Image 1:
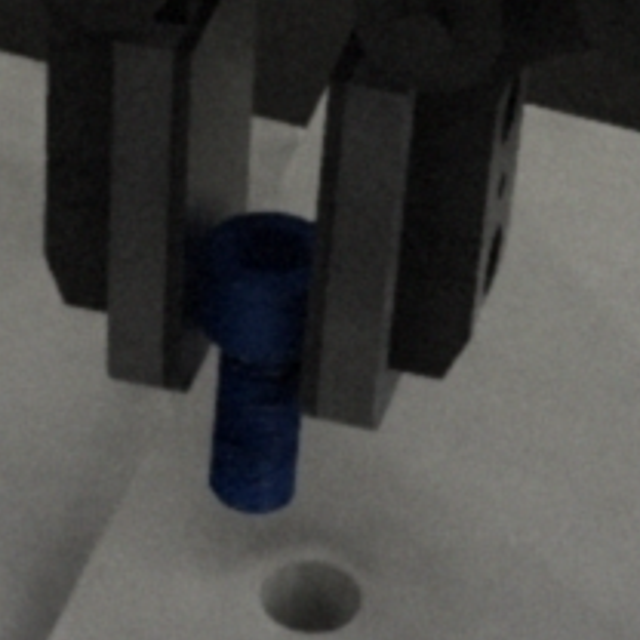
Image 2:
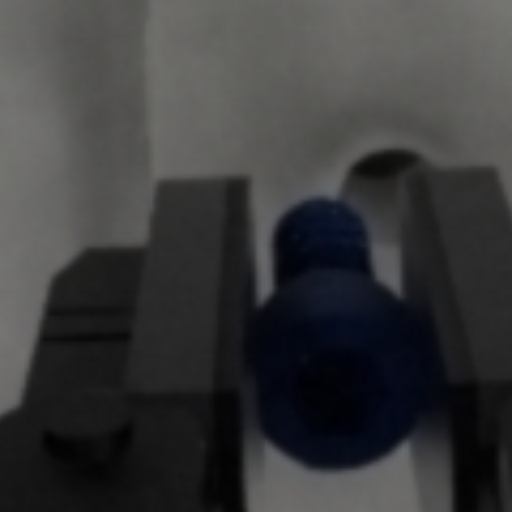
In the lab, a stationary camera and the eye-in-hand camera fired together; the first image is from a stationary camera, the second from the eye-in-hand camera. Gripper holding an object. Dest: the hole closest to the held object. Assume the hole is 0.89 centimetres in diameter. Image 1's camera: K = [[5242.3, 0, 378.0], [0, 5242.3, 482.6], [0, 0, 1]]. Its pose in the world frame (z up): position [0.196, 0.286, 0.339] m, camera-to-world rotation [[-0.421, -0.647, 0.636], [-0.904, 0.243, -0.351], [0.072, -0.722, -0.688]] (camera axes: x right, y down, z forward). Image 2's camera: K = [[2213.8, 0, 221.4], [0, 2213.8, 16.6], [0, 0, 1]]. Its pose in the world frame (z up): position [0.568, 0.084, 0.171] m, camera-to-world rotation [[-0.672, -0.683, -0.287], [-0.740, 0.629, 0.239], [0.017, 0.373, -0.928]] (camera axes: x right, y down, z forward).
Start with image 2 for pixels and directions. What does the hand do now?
Swing the object's back end 5° to the far side, pivoting on its leading end. Move the object 6.4 mm right and 2.4 mm to the far side. Then slide it straight in.
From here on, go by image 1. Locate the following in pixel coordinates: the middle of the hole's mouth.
(310, 595)
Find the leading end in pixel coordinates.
(251, 487)
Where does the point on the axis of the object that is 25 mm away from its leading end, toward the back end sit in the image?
(271, 264)
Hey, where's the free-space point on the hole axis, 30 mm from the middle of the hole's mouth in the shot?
(332, 350)
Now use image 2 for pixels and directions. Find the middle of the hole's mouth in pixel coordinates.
(392, 199)
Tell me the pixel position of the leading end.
(319, 241)
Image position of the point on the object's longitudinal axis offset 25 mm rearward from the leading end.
(337, 384)
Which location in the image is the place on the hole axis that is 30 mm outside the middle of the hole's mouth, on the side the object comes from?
(429, 388)
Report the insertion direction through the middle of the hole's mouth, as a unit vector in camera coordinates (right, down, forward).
[-0.02, -0.37, 0.93]
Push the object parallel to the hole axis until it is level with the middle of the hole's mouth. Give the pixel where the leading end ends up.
(312, 186)
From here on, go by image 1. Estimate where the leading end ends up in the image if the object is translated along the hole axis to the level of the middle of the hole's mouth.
(245, 566)
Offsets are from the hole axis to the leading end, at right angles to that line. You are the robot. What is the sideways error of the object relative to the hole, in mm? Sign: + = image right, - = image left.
-6.2 mm
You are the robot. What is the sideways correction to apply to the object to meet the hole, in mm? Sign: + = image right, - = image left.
+6.2 mm
